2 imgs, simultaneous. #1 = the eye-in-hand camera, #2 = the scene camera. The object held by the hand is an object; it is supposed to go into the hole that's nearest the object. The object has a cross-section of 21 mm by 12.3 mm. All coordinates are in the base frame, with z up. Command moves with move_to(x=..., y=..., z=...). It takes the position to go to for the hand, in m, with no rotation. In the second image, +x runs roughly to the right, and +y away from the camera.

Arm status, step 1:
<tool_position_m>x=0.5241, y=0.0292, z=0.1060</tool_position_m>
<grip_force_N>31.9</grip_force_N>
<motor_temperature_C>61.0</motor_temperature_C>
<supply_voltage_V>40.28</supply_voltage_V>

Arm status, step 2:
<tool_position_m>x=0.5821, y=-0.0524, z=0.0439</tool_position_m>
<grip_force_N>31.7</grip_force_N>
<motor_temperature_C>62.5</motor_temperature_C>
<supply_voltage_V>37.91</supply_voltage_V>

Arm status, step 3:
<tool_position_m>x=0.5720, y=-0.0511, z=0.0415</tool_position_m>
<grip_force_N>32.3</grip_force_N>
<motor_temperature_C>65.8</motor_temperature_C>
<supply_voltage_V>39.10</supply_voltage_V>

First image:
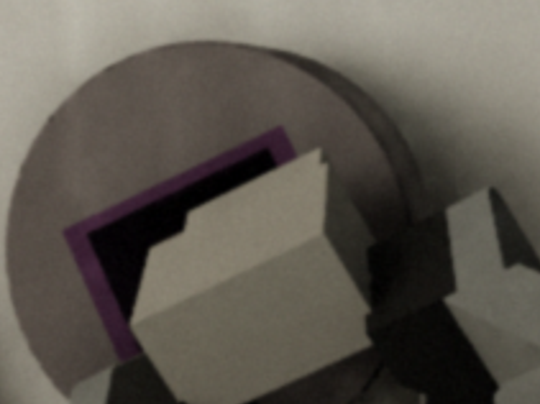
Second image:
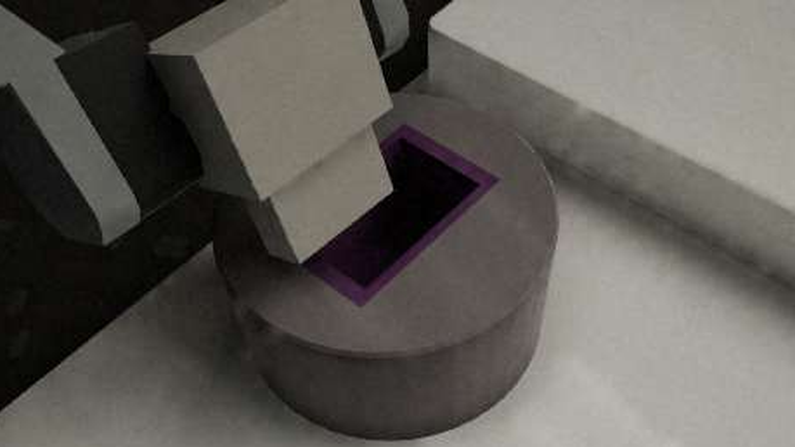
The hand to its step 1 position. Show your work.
Now at x=0.5720, y=-0.0511, z=0.0415
Move by x=-0.0479, y=0.0803, z=0.0645
x: 0.5720 - 0.0479 = 0.5241
y: -0.0511 + 0.0803 = 0.0292
z: 0.0415 + 0.0645 = 0.1060
Final answer: move_to(x=0.5241, y=0.0292, z=0.1060)
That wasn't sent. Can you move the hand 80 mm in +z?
move_to(x=0.5720, y=-0.0511, z=0.1215)
